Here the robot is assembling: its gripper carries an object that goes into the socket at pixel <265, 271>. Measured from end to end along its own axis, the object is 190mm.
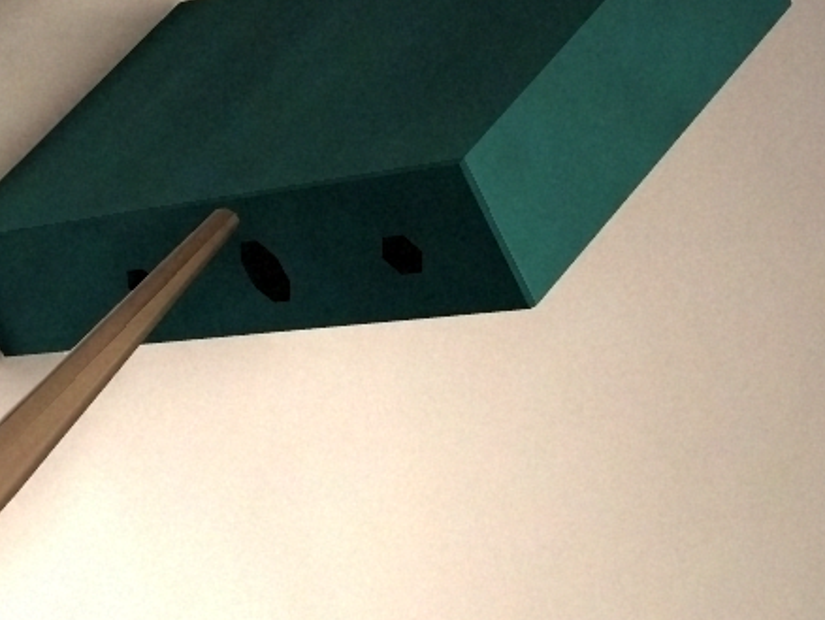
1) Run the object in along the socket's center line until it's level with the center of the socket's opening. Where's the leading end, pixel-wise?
(248, 195)

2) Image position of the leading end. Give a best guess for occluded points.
(226, 218)

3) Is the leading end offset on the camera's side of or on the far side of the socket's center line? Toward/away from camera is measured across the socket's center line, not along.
camera's side

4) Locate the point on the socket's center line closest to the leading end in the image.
(243, 294)

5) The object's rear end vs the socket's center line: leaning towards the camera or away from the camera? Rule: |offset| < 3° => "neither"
neither

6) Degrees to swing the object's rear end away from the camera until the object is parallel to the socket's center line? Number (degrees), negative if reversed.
1
